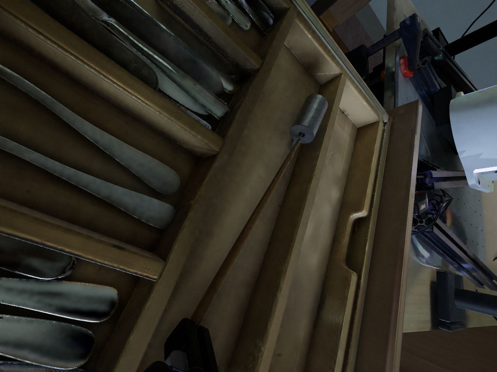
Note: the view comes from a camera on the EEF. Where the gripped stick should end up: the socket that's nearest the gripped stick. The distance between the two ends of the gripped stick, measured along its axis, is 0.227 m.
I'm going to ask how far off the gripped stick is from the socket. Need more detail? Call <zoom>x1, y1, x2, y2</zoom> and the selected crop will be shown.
<zoom>240, 70, 340, 170</zoom>
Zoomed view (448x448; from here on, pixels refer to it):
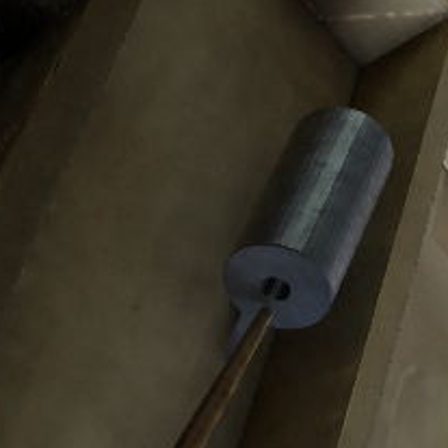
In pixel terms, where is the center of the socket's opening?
(275, 288)
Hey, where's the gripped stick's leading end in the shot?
(267, 310)
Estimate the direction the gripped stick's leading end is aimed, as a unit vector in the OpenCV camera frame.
[0.48, -0.77, 0.42]
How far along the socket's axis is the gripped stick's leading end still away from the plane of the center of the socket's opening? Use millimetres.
3 mm
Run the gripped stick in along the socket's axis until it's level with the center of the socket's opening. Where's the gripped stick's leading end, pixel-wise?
(271, 299)
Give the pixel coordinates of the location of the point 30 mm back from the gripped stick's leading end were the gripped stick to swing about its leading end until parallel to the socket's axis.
(220, 409)
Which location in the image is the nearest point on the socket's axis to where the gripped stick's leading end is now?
(270, 299)
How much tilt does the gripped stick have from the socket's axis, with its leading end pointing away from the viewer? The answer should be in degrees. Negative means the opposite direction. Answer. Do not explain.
+1
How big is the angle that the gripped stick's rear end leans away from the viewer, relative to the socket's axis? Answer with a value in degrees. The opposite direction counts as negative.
-1
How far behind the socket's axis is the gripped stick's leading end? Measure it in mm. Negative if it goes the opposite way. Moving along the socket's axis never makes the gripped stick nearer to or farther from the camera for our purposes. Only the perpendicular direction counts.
+4
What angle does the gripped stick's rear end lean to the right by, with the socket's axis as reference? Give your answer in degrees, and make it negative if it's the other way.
-3
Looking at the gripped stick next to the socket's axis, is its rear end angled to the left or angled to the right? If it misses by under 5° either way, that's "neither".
neither
